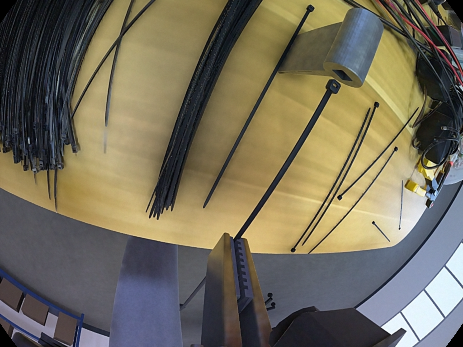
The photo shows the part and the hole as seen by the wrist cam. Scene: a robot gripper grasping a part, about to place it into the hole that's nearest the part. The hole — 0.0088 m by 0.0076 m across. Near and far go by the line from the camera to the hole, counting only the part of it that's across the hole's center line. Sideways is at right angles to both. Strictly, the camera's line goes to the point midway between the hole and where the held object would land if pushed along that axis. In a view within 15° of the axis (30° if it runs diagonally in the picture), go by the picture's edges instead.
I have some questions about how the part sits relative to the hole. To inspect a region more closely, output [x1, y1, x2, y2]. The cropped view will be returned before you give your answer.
[290, 30, 390, 130]
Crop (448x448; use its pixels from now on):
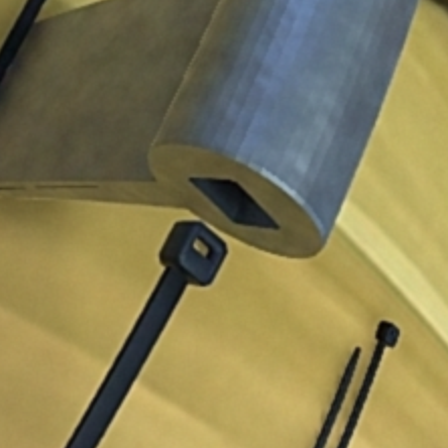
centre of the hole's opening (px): [234, 203]
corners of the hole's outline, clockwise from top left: [185, 177], [234, 179], [283, 230], [234, 224]
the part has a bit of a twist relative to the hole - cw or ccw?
ccw
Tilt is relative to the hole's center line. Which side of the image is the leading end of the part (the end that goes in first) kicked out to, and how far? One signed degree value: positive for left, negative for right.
-2°
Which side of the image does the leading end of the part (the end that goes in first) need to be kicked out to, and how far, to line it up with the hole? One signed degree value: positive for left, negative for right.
2°
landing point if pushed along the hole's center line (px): [227, 183]
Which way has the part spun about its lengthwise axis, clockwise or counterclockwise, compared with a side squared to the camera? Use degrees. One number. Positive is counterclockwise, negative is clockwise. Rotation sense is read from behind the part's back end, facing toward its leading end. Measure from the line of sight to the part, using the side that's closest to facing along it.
-31
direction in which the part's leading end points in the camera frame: [0.46, -0.82, -0.34]
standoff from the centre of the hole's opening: 6 mm
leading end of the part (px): [204, 231]
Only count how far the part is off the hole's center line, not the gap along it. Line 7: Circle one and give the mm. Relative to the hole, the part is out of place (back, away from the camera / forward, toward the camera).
Forward, toward the camera, 4 mm
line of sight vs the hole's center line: 68°
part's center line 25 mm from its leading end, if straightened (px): [95, 444]
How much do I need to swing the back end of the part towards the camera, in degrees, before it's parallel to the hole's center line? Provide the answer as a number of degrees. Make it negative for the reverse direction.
0
